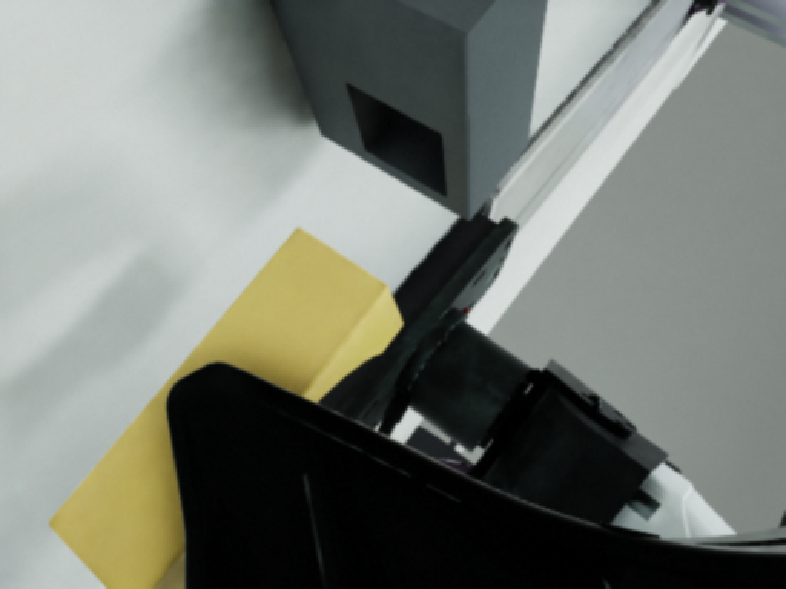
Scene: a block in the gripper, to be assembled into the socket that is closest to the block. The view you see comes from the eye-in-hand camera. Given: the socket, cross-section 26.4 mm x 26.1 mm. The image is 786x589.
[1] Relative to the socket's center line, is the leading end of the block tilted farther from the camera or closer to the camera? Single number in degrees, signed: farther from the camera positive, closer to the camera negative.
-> -1
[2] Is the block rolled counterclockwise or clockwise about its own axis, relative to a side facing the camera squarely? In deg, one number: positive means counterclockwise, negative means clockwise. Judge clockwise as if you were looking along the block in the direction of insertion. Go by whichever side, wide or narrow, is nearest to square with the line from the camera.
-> 23
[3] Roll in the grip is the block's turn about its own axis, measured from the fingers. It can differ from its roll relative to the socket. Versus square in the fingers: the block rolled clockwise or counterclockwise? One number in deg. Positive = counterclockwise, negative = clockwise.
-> -4
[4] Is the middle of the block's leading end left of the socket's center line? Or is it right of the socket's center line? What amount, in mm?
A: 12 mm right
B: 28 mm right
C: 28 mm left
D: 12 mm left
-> A
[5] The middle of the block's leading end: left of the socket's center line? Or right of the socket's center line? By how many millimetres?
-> Right, 12 mm
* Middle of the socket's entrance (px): (399, 143)
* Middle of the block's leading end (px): (354, 276)
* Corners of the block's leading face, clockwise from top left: (297, 224), (389, 285), (405, 324), (326, 270)
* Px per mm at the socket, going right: 4.3
